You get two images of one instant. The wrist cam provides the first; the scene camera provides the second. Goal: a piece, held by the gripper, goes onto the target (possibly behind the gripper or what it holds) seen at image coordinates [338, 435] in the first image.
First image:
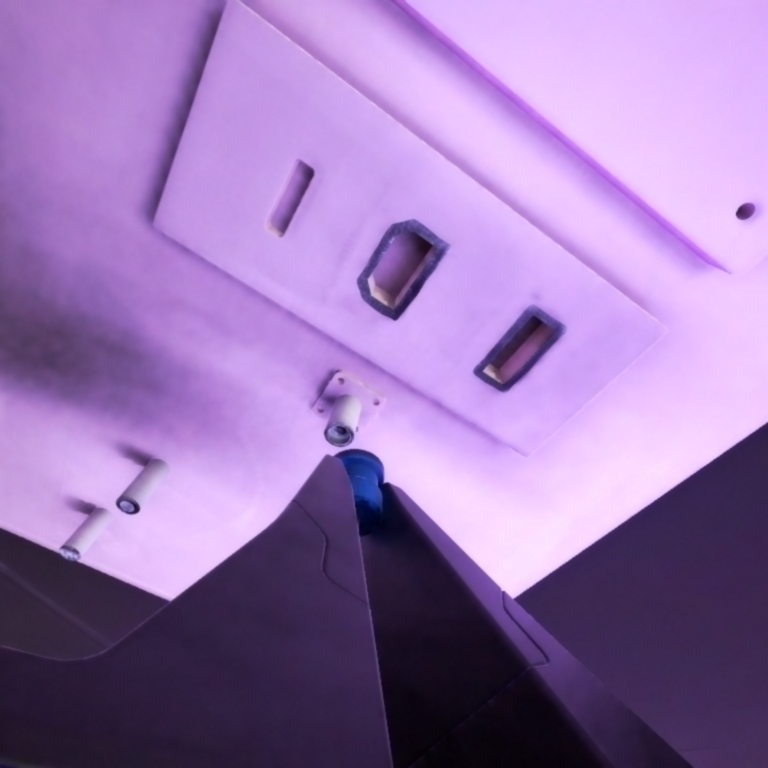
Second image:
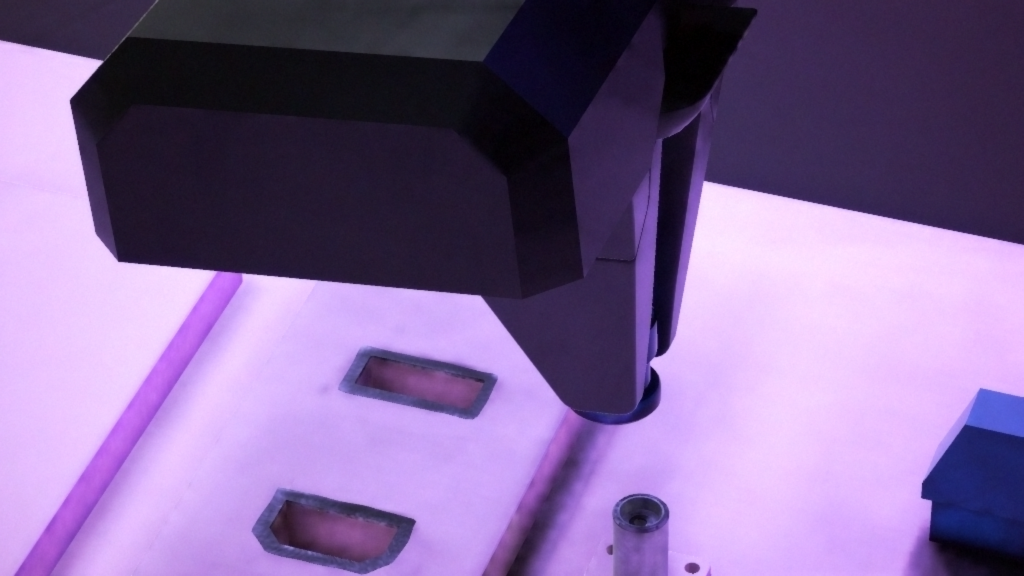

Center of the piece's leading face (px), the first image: [355, 470]
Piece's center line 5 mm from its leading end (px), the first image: [354, 485]
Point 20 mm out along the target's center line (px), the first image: [323, 486]
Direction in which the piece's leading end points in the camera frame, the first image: [0.00, -0.51, 0.86]
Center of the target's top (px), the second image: [640, 511]
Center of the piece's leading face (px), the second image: [613, 399]
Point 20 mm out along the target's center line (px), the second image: [641, 407]
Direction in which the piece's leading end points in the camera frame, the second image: [0.03, 0.84, 0.55]
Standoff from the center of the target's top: 16.1 mm
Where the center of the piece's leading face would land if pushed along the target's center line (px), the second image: [613, 482]
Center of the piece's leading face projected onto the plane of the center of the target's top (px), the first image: [364, 430]

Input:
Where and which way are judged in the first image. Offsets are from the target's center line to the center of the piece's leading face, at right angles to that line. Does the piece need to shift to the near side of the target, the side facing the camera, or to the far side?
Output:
far

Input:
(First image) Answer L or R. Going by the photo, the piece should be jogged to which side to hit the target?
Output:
L

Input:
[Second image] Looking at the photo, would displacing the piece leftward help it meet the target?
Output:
No

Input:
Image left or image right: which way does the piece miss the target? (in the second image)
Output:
Image left
